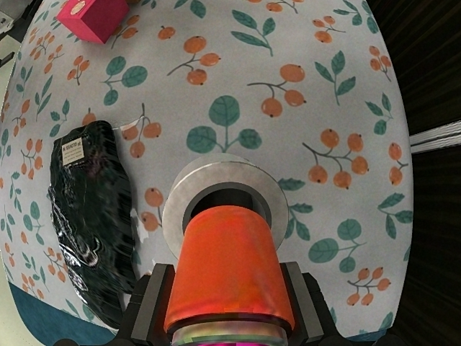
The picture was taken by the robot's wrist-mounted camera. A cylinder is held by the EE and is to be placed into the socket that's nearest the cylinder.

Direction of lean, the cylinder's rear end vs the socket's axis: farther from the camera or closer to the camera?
farther
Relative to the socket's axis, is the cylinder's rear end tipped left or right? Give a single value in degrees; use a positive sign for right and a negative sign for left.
-11
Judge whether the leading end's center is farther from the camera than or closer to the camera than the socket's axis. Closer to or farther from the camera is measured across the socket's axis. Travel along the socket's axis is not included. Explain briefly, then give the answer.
Leading end at x=228, y=240, socket at x=228, y=226
Gap along the axis ≈ 20.9 mm
Pushed straight in, it lands at x=222, y=223
Its miss has a component of 5.4 px closer to the camera
Scale that way ≈ 1.48 px/mm
Offset = 5.4 / 1.48 = 3.6 mm
=> closer
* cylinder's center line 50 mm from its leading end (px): x=230, y=335
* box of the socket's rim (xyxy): [188, 188, 266, 259]
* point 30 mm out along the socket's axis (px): x=238, y=253
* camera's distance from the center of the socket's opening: 12.8 cm
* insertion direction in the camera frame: [-0.16, -0.20, 0.97]
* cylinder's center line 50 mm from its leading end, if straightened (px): x=253, y=316
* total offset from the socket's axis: 4.4 mm
